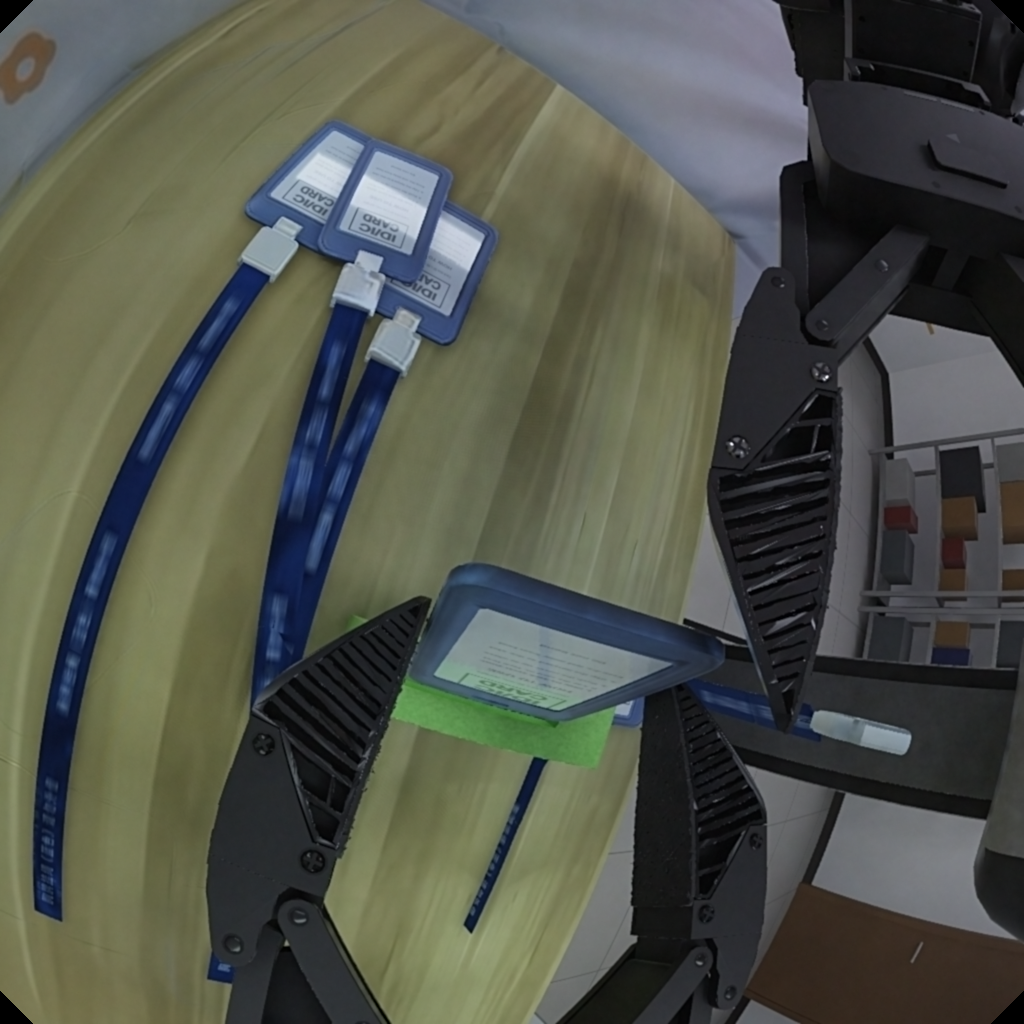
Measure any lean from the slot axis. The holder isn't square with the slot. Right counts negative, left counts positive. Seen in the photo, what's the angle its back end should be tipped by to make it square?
5.2°
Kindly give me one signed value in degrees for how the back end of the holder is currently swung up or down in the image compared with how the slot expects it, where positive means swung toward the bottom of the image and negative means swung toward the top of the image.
-18.8°
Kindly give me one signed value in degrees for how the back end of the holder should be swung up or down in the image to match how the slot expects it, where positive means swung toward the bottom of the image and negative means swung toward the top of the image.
+18.8°
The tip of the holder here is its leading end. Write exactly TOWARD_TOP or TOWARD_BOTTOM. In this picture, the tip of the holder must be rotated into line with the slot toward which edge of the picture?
TOWARD_TOP
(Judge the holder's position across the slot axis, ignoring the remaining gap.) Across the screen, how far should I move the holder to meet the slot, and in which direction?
2.5 mm to the left
